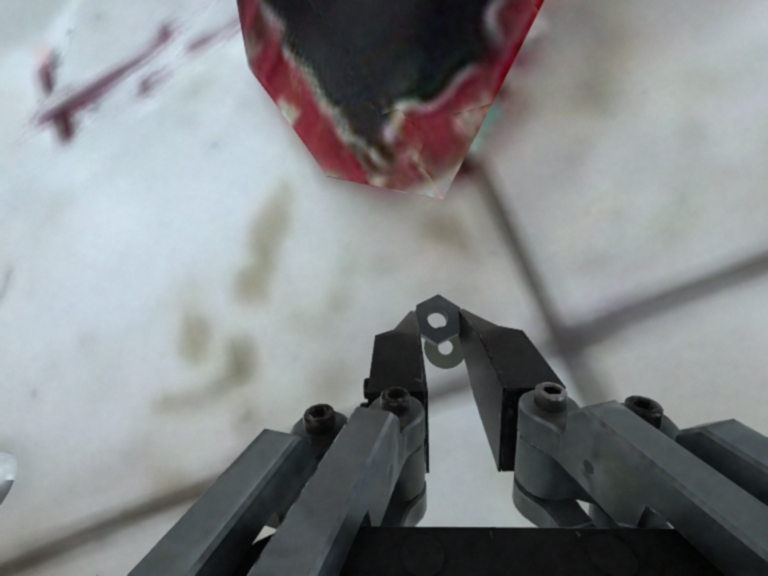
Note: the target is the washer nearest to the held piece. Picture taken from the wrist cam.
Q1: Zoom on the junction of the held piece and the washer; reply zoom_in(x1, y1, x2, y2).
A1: zoom_in(330, 260, 490, 420)
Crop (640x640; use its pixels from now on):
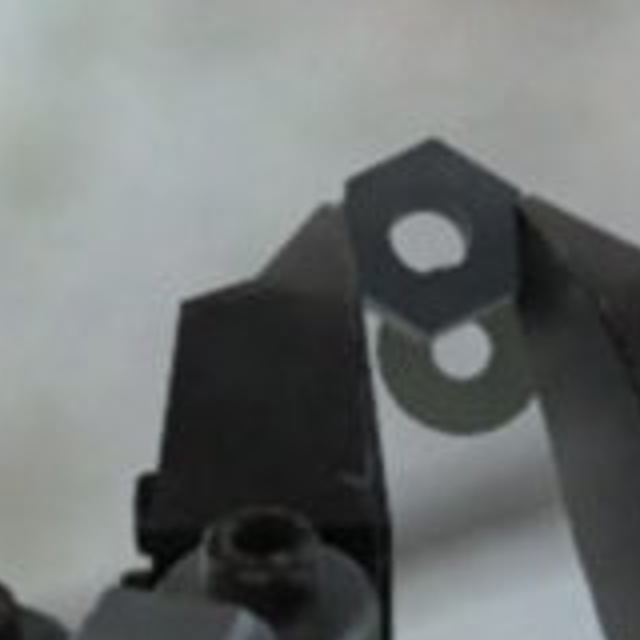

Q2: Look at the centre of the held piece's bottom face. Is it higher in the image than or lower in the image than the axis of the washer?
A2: higher

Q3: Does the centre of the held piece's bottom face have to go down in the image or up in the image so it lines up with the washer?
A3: down

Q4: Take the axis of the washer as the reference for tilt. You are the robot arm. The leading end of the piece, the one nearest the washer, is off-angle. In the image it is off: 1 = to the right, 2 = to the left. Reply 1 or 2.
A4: 2

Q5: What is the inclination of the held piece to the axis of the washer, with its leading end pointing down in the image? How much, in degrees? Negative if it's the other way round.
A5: 9

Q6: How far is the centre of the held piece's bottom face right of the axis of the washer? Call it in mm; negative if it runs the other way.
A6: -2.7

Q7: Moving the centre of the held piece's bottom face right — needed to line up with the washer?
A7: yes
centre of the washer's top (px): (460, 349)
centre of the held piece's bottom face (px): (424, 251)
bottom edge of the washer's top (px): (463, 436)
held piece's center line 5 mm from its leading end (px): (429, 239)
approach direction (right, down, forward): [0.20, 0.15, 0.97]

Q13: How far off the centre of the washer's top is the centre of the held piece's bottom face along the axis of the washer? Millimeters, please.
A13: Can't tell exactly from nearly end-on: about 0 to 12 mm. A look from the side would settle it.
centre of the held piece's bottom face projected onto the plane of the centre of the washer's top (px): (429, 256)
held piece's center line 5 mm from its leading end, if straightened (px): (421, 248)
